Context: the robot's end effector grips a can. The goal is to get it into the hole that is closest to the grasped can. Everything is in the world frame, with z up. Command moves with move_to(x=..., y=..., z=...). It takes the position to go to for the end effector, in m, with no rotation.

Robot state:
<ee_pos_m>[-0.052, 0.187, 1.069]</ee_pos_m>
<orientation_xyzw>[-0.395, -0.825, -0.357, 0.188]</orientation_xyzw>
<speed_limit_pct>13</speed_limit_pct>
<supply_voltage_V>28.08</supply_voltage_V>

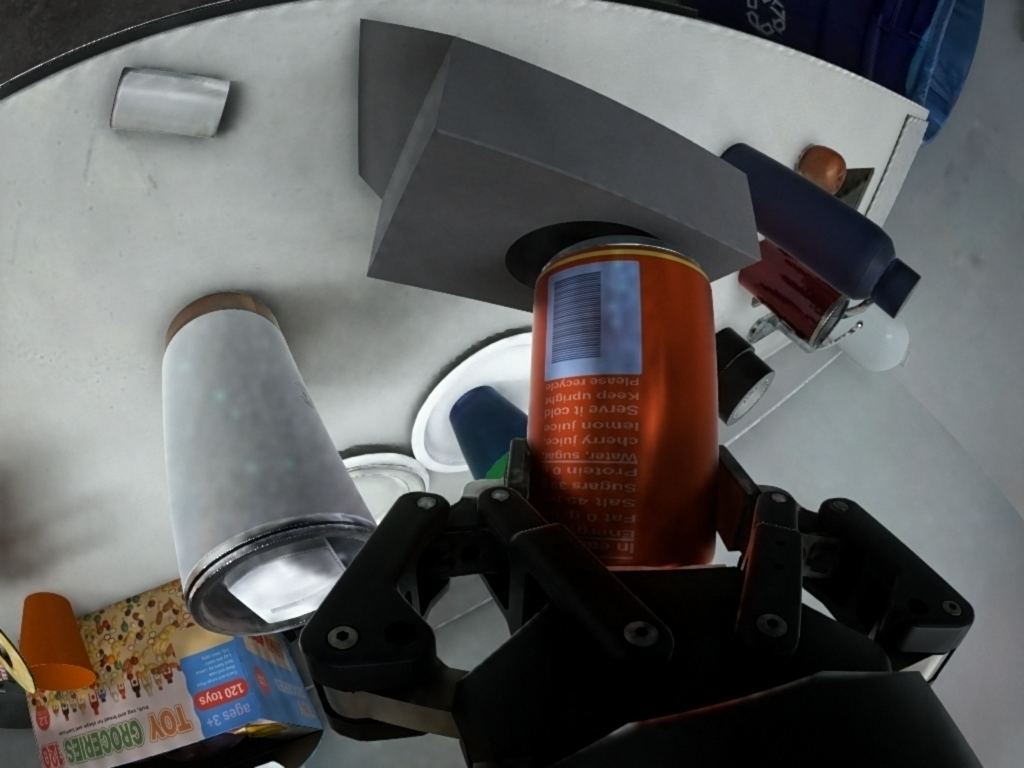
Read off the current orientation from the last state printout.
[-0.395, -0.825, -0.357, 0.188]
